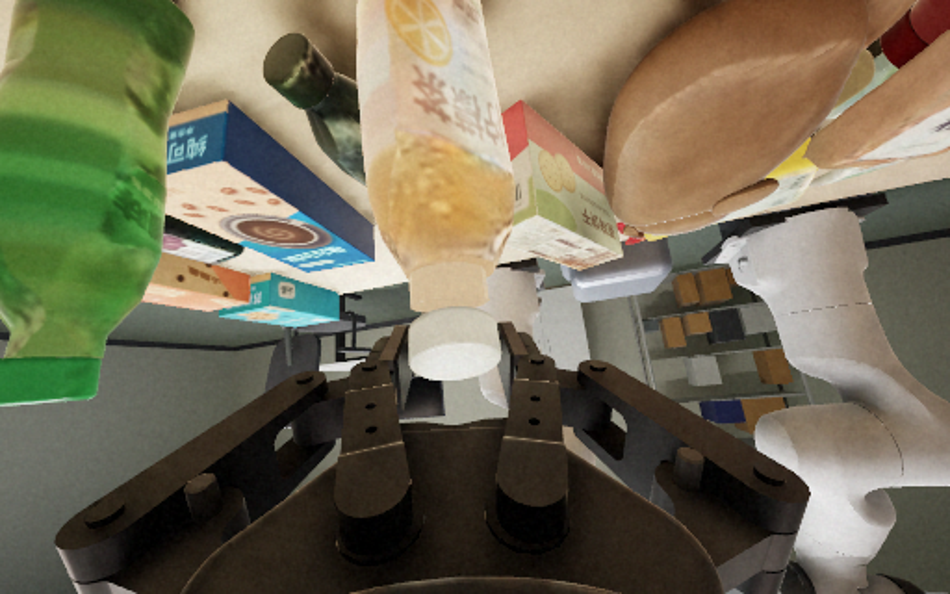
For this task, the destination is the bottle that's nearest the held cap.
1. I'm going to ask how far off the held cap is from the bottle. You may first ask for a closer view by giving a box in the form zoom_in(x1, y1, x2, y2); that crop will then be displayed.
zoom_in(350, 260, 540, 450)
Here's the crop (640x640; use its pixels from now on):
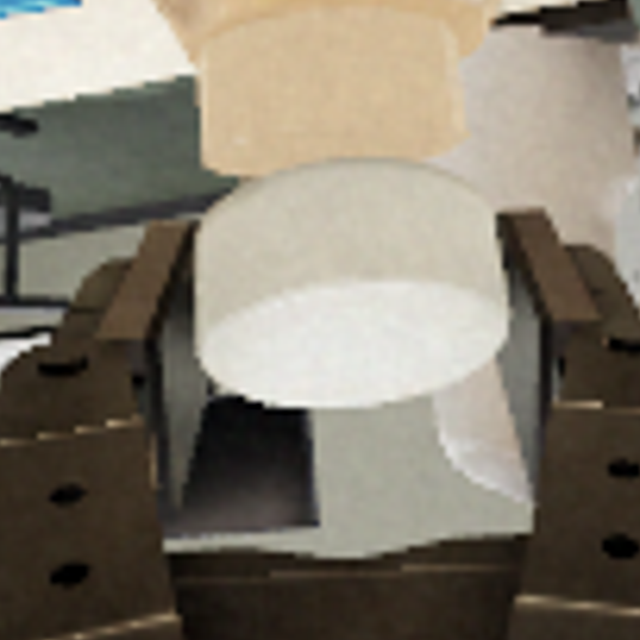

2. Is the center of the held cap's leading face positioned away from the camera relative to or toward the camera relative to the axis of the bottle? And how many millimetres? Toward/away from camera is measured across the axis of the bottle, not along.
Can't tell exactly from this view: somewhere between 4.0 mm toward and 12.0 mm away. I'd look again from closer, or from another side.
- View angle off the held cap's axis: 61°
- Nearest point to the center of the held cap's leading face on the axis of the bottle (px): (342, 223)
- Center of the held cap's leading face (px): (345, 233)
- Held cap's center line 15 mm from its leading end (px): (355, 339)

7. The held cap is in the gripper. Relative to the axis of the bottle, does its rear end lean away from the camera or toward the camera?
Toward

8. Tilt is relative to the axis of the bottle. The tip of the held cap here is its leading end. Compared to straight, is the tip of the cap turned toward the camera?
No
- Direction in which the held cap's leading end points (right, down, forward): [-0.12, -0.83, 0.55]
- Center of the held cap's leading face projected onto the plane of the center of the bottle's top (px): (340, 166)
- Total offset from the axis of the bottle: 8.5 mm
